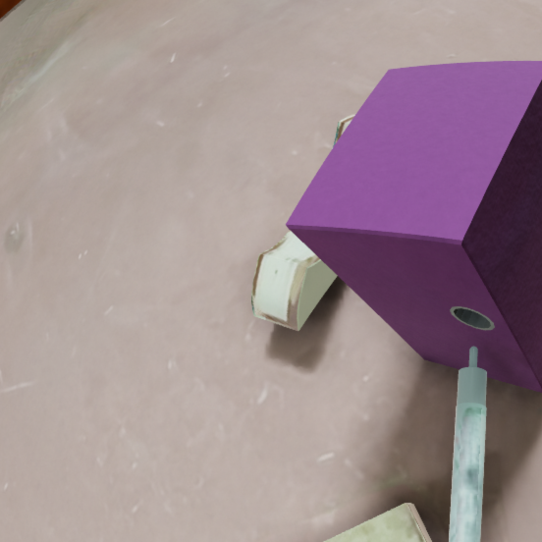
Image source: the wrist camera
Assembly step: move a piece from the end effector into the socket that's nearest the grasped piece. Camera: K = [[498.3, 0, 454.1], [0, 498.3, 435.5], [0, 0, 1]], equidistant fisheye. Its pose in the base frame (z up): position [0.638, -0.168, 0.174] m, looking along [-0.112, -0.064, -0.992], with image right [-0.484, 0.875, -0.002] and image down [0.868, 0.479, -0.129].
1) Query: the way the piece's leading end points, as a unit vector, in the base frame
[-0.90, -0.43, -0.11]

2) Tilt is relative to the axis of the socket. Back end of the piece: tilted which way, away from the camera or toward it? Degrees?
Toward the camera, 8°

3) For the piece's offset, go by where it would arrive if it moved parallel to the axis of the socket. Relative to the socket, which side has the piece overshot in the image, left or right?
Right

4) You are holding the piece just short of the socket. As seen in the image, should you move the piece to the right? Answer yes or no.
No

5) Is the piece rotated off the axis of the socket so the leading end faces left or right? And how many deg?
Left, 18°

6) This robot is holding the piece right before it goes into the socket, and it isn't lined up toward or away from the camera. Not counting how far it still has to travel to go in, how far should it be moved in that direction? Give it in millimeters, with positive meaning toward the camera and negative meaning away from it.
+8 mm

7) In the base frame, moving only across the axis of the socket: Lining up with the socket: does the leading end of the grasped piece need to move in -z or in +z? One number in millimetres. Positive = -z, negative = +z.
-8

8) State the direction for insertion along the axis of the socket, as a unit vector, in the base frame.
[-0.99, -0.12, 0.00]

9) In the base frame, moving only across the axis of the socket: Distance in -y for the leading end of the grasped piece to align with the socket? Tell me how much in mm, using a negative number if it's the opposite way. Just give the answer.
2
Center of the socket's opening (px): (472, 318)
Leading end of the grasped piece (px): (473, 346)
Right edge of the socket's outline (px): (490, 326)
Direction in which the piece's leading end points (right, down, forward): [0.05, -0.97, 0.23]
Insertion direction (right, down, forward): [0.37, -0.92, 0.12]
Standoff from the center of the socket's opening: 4 mm
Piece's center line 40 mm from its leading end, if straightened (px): (414, 490)
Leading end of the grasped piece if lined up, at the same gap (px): (466, 333)
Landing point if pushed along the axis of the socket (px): (479, 332)
